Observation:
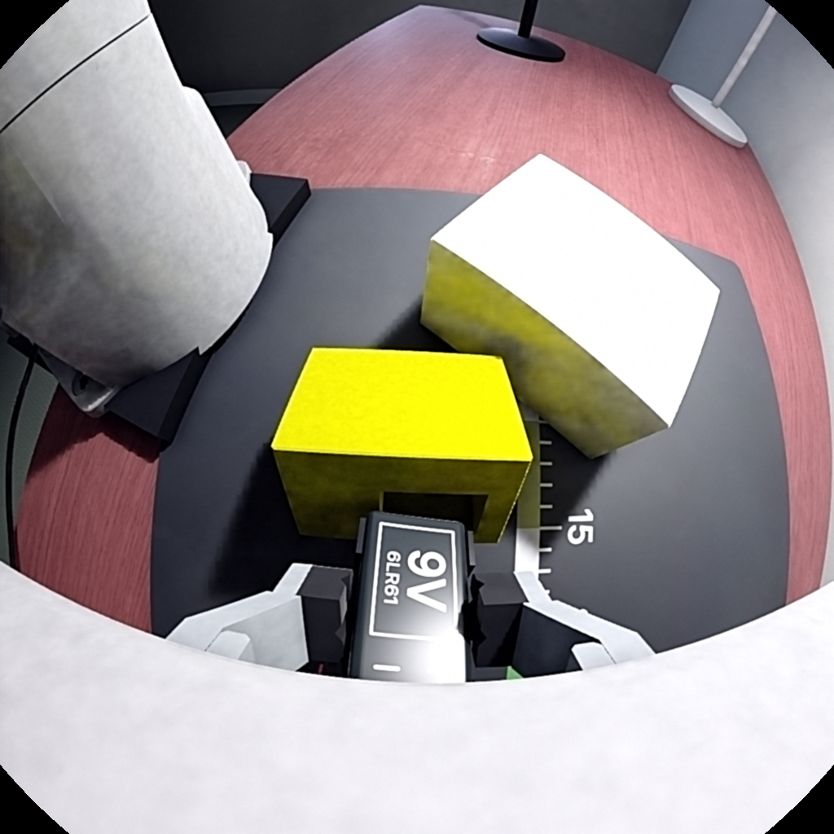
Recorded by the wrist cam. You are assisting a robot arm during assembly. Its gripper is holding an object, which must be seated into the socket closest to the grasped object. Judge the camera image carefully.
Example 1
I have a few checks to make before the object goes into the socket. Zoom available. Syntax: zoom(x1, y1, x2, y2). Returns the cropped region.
zoom(270, 450, 560, 740)
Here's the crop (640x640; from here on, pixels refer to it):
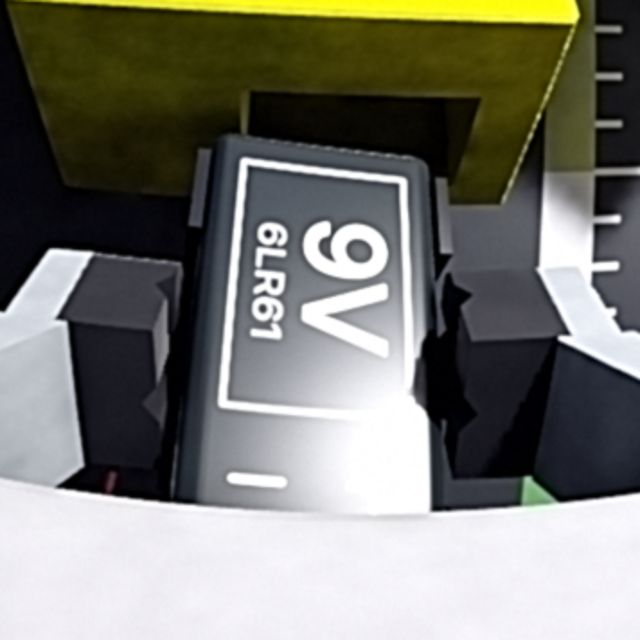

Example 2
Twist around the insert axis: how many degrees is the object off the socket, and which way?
8°, clockwise

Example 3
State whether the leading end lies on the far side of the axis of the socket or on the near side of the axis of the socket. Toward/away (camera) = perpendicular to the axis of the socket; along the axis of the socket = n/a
near side

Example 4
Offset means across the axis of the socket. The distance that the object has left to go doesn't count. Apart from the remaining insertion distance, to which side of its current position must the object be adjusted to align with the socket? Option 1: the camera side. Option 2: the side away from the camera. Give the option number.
2

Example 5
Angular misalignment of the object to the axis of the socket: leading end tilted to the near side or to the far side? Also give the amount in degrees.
0°

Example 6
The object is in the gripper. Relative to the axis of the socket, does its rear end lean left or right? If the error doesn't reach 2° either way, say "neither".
neither

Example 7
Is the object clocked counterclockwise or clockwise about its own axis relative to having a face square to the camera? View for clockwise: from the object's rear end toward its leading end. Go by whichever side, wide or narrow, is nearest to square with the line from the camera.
clockwise
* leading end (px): (310,177)
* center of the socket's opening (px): (355,143)
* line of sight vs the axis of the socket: 55°
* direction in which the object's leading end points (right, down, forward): [0.02, -0.65, 0.76]

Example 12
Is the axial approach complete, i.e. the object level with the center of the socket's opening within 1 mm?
no
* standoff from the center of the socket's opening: 7 mm
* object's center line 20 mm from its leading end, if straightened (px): (308,322)
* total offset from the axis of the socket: 7 mm
